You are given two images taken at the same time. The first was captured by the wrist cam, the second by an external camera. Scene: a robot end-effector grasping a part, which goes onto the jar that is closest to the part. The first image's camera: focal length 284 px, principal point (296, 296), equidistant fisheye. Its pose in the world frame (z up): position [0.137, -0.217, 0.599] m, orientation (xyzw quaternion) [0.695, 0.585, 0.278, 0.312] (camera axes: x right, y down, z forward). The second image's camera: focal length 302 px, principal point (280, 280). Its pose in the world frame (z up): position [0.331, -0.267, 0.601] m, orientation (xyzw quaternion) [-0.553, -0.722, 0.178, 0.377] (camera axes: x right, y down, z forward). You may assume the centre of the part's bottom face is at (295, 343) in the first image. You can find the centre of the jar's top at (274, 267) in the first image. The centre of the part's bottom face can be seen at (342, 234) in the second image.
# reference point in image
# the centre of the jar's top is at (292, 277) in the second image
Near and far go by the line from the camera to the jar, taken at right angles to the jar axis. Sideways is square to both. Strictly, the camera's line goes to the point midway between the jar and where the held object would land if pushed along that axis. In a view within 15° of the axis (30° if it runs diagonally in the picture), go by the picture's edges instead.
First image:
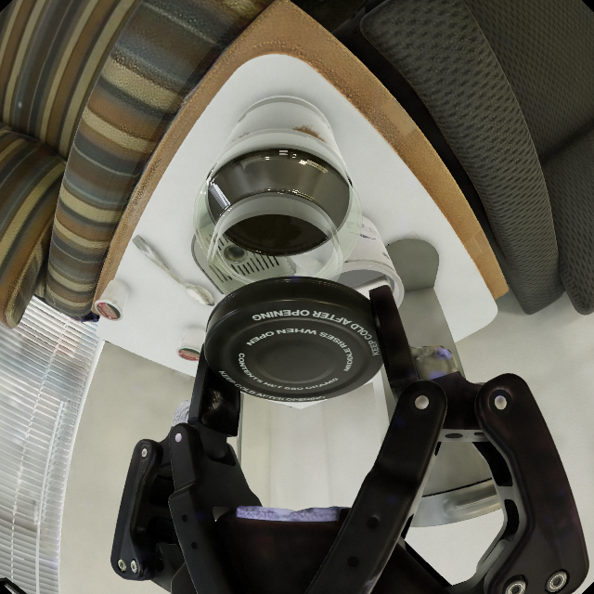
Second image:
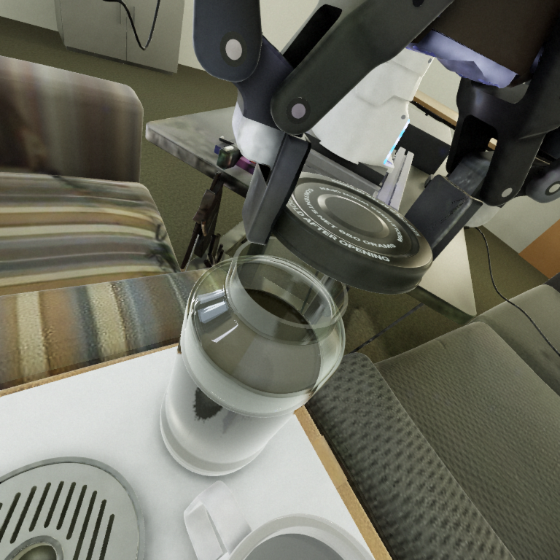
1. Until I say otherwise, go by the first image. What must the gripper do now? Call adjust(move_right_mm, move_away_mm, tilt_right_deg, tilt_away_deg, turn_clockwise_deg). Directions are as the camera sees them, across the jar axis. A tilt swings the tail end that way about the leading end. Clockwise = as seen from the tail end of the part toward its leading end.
adjust(-8.8, -5.5, 2, 5, 0)
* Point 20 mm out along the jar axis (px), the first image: (273, 302)
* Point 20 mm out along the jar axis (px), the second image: (309, 246)
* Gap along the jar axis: 35.3 mm
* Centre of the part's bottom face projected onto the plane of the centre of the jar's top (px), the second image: (306, 292)
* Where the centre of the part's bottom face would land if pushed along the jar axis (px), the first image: (294, 276)

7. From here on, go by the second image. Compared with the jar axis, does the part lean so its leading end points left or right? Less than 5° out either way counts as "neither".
neither

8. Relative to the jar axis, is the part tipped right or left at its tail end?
Left
